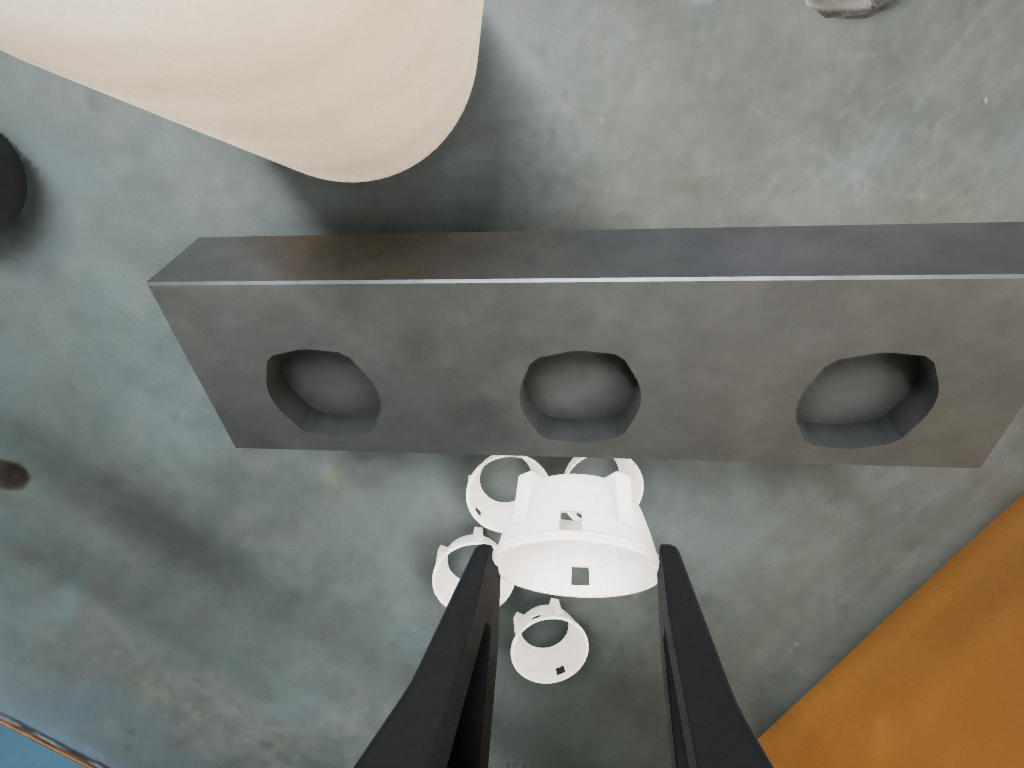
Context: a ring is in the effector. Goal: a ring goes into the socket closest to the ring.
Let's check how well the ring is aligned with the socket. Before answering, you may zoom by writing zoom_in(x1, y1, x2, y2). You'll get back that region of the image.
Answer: zoom_in(420, 270, 730, 580)
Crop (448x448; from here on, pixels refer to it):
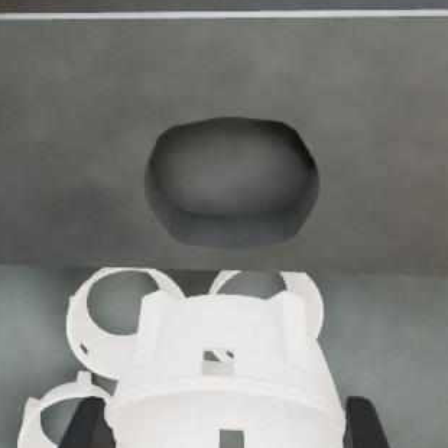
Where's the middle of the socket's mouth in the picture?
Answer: [230, 187]
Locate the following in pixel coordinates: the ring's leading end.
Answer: [226, 332]
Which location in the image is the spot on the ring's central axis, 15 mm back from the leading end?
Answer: [225, 420]
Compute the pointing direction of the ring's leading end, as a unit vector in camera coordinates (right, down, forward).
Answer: [0.09, -0.80, 0.59]
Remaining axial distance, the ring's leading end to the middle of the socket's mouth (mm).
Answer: 36.6 mm
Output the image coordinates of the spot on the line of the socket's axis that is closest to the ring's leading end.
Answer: [229, 331]
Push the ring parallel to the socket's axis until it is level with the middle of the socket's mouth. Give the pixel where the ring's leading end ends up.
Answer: [228, 188]
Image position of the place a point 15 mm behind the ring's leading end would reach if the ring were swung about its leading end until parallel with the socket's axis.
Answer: [226, 410]
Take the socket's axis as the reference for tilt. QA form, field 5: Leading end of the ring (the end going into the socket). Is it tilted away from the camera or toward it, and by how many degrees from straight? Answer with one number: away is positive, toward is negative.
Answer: -14°
